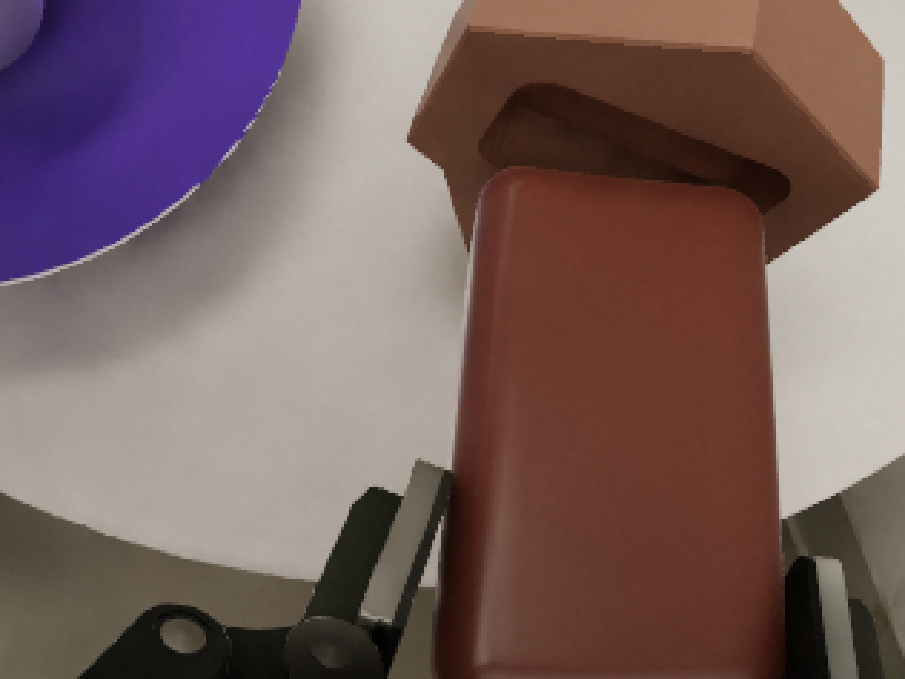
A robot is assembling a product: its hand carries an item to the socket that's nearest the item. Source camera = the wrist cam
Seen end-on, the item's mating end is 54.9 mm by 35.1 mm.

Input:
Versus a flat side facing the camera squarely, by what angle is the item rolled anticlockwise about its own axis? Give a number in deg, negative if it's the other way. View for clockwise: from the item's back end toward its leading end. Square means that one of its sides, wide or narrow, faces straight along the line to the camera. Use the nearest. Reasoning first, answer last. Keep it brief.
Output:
Across its leading end, its midline runs from (495, 191) to (728, 216)
Square to the camera, that would run from (495, 202) to (732, 206)
So it's rolled about 11° clockwise
Answer: -11
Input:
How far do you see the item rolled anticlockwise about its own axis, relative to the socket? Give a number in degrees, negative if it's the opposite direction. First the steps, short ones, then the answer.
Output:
Across its leading end, its midline runs from (495, 191) to (728, 216)
Matched to the socket, that would run from (500, 180) to (718, 226)
So it's rolled about 12° anticlockwise
Answer: +12
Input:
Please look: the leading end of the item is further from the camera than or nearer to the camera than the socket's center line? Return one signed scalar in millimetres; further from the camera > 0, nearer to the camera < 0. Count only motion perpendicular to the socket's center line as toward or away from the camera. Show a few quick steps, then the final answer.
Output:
Leading end at (613, 205), socket at (631, 171)
Gap along the axis ≈ 7.6 mm
Pushed straight in, it lands at (620, 174)
Its miss has a component of 4.6 px further from the camera
Scale that way ≈ 2.37 px/mm
Offset = 4.6 / 2.37 = 1.9 mm
Answer: +1.9
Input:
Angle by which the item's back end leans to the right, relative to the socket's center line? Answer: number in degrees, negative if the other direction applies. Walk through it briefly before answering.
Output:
Leading end at (613, 205)
50 mm back along its center line: (607, 443)
If it were straight, that would be at (557, 438)
The difference has a component of 50.4 px to the right
At about 5.65 px/mm, that's 50.4 / 5.65 = 8.9 mm
Its back end leans asin(8.9 / 50) = 10° that way, so its leading end points to the left
Answer: +10
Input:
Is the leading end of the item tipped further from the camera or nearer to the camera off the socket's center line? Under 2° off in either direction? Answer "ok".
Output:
ok
